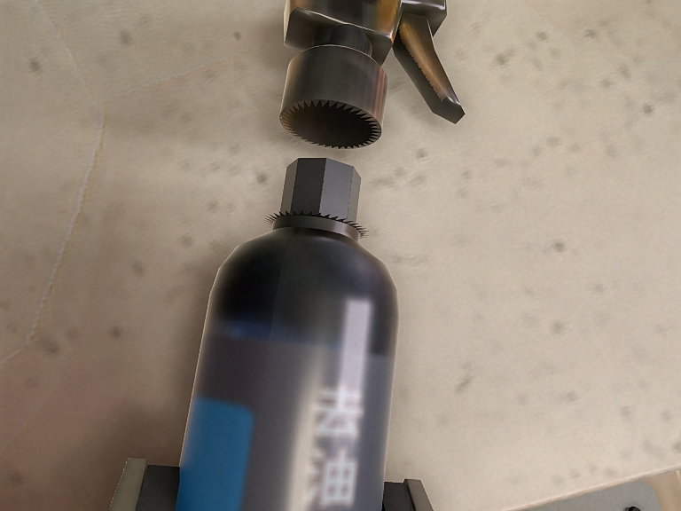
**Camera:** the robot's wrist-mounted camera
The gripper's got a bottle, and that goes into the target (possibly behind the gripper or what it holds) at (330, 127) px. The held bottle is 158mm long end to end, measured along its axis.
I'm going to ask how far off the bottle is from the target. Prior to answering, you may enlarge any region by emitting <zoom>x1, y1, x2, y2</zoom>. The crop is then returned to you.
<zoom>30, 100, 420, 490</zoom>
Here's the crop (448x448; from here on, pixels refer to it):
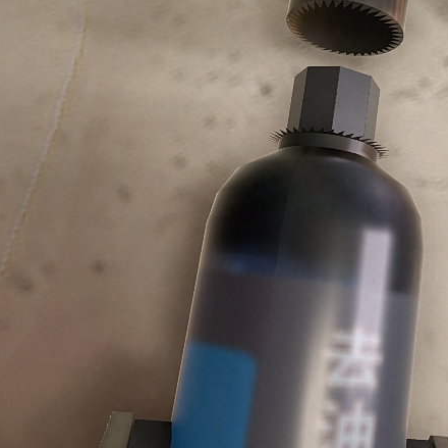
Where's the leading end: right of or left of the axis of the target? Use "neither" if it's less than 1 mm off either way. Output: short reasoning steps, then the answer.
Leading end at (337, 82), target at (344, 31)
Gap along the axis ≈ 14.5 mm
Pushed straight in, it lands at (345, 28)
Its miss has a component of 0.6 px right
Scale that way ≈ 4.01 px/mm
Offset = 0.6 / 4.01 = 0.1 mm
Answer: neither
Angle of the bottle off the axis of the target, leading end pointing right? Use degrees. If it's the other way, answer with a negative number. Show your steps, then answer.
Leading end at (337, 82)
50 mm back along its center line: (308, 291)
If it were straight, that would be at (306, 291)
The difference has a component of 2.5 px right
At about 4.46 px/mm, that's 2.5 / 4.46 = 0.6 mm
Its rear end leans asin(0.6 / 50) = 1° that way, so its leading end points left
Answer: -1
